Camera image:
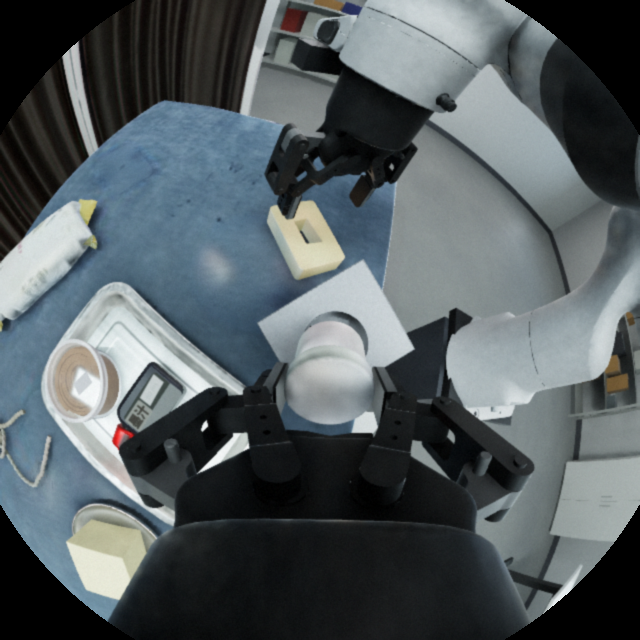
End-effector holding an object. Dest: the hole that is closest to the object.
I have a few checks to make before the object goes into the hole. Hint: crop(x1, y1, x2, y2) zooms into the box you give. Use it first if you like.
crop(260, 250, 400, 390)
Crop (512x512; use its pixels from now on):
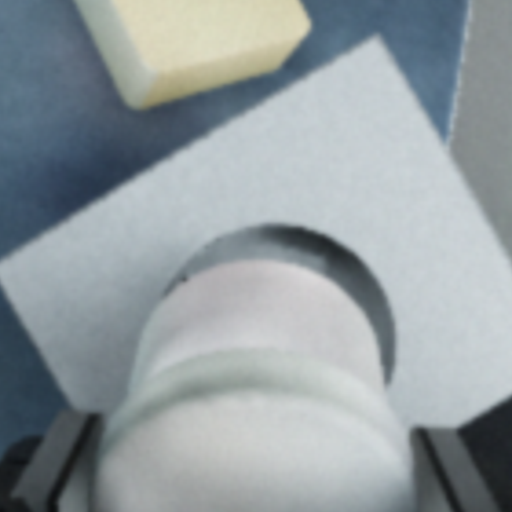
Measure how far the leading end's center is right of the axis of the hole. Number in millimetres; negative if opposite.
-2.9
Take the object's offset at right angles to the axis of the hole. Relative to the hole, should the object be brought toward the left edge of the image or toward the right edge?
It should be brought toward the right edge.
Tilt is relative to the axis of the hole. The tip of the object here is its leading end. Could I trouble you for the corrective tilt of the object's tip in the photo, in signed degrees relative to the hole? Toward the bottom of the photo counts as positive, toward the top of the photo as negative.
+24°
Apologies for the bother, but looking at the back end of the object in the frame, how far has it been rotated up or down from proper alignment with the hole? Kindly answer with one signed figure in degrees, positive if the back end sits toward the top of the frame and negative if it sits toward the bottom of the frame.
-24°
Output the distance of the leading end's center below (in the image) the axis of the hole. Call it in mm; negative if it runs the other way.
0.8
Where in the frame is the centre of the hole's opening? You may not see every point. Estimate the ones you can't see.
[274, 346]
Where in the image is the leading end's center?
[258, 362]
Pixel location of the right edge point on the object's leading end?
[375, 361]
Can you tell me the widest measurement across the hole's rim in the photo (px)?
244 px
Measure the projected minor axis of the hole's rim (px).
240 px
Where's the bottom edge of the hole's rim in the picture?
[273, 465]
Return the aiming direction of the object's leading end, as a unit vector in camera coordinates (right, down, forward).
[0.05, -0.44, 0.90]
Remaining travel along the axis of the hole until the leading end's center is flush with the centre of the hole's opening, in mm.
Can't tell exactly when looking along the axis: probably 1 to 22 mm. A side view would settle it.
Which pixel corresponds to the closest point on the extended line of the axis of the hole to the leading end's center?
[273, 358]
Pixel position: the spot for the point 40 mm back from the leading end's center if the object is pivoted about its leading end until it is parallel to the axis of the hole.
[250, 400]
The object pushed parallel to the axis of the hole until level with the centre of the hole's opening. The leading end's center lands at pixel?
[261, 350]
